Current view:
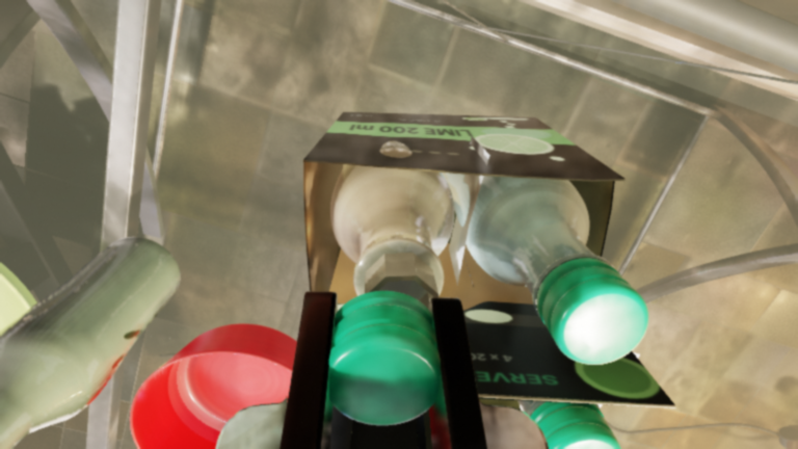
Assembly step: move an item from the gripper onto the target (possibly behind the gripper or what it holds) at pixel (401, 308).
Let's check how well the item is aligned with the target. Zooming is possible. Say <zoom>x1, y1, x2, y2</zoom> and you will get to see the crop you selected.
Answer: <zoom>260, 239, 470, 449</zoom>
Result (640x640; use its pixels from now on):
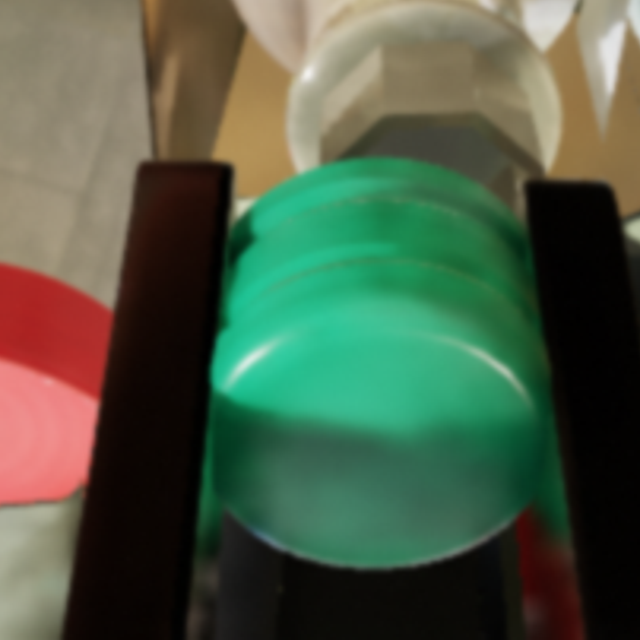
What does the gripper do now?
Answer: Swing the item's back end 5° nearer to the camera, pivoting on its leading end. Move the item 4.9 mm to the right. Then push it straight on.
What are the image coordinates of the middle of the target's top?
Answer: x=432, y=212
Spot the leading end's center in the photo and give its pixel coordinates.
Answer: x=377, y=288
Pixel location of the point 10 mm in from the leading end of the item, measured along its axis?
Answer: x=378, y=381
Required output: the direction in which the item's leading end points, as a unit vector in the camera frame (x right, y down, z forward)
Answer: [-0.04, -0.46, 0.89]
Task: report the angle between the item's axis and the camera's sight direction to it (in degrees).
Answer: 41
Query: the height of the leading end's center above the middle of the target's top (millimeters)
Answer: 10.2
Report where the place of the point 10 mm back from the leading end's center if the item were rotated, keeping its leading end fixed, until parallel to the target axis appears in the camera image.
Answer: x=379, y=372
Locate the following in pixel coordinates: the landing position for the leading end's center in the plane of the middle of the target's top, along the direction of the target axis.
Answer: x=375, y=216
